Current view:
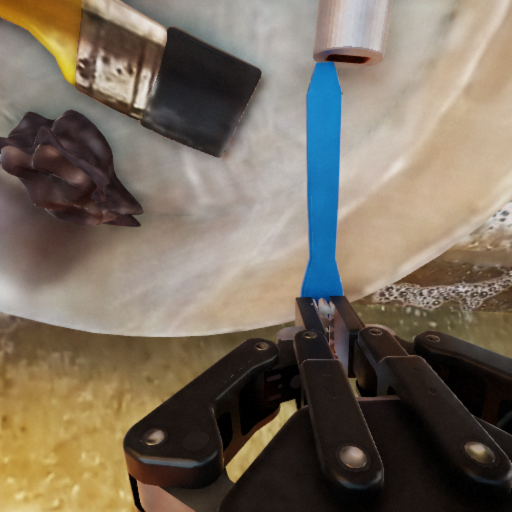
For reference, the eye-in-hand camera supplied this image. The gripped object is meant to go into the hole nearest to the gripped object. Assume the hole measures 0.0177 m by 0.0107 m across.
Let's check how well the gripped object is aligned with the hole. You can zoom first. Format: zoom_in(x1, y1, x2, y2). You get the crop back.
zoom_in(260, 20, 450, 210)
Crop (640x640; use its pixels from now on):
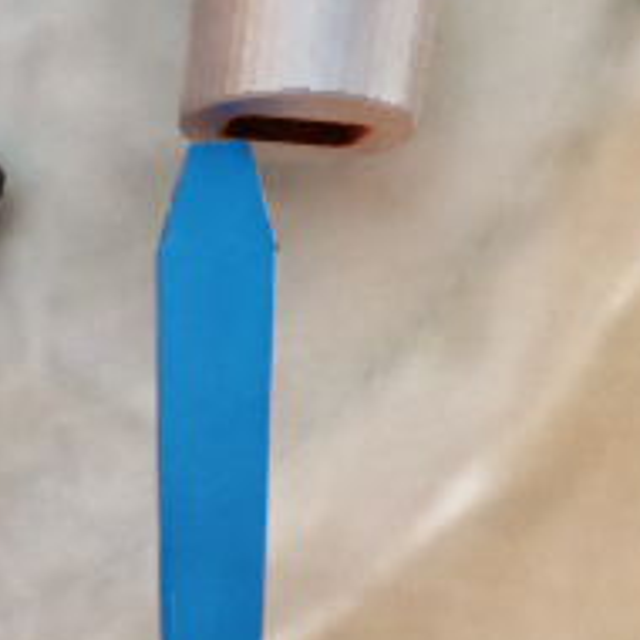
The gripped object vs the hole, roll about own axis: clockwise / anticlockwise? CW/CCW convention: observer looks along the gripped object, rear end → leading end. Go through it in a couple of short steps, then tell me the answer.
Across its leading end, its midline runs from (181, 150) to (250, 145)
Matched to the hole, that would run from (182, 149) to (249, 147)
So it's rolled about 7° anticlockwise
Answer: anticlockwise
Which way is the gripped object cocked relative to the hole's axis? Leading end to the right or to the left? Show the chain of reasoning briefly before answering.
Leading end at (215, 148)
50 mm back along its center line: (212, 535)
If it were straight, that would be at (171, 534)
The difference has a component of 40.6 px to the right
At about 7.08 px/mm, that's 40.6 / 7.08 = 5.7 mm
Its rear end leans asin(5.7 / 50) = 7° that way, so its leading end points to the left
Answer: left
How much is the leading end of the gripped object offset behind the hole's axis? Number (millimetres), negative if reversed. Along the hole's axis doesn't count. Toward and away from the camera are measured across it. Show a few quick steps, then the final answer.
Leading end at (215, 148), hole at (294, 131)
Gap along the axis ≈ 2.1 mm
Pushed straight in, it lands at (218, 130)
Its miss has a component of 0.9 px away from the viewer
Scale that way ≈ 2.21 px/mm
Offset = 0.9 / 2.21 = 0.4 mm
Answer: 0.4
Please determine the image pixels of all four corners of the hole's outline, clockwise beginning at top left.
(236, 113), (374, 125), (348, 148), (218, 136)
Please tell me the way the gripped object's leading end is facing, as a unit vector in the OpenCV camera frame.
[-0.03, -0.98, -0.21]
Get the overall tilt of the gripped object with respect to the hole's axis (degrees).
7
